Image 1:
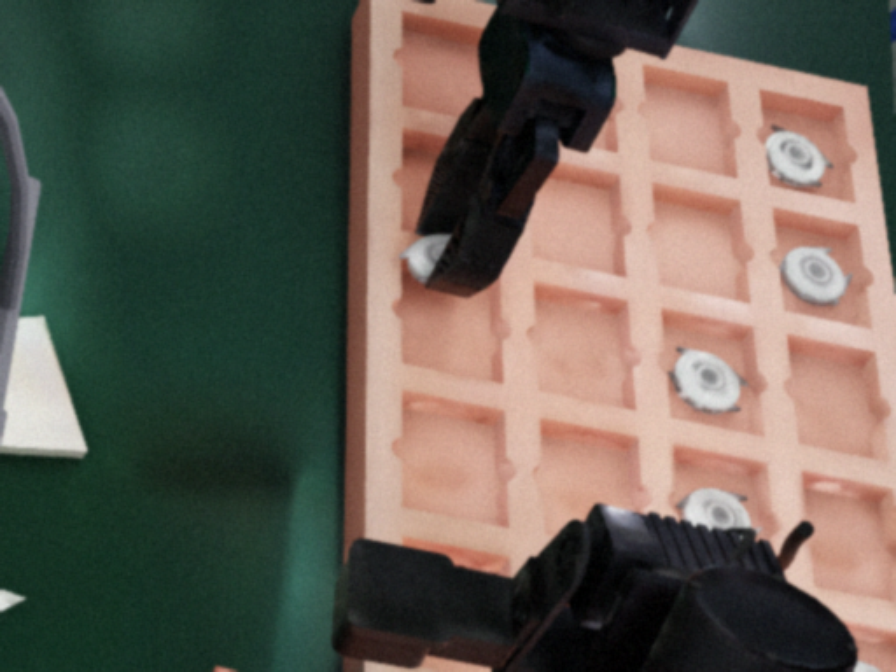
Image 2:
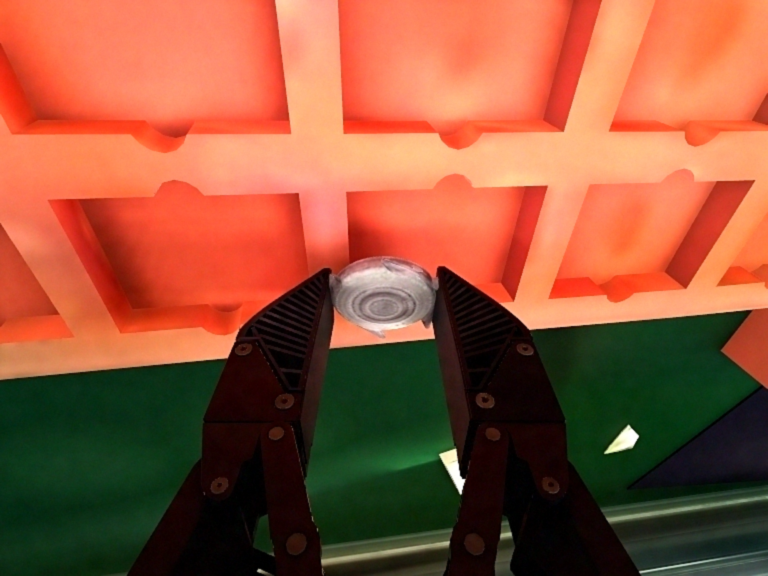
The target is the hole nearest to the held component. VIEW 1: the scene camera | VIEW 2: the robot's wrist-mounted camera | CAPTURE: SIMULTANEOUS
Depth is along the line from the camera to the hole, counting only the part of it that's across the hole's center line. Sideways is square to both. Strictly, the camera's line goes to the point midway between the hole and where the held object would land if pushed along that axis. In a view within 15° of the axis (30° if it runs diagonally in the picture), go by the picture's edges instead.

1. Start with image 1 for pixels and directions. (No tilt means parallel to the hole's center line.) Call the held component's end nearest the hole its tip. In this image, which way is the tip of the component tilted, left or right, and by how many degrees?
Right, 18 degrees
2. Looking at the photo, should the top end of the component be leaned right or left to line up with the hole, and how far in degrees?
Right, 18°
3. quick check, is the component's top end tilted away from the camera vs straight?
yes
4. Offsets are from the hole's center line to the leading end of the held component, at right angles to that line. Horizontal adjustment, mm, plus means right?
18.8 mm
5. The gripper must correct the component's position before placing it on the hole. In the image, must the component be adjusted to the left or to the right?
To the right
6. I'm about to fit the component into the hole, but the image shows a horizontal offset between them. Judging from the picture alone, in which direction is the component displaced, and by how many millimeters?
Left, 18.8 mm.
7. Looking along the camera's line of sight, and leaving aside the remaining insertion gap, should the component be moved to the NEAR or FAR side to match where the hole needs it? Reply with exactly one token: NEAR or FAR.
NEAR
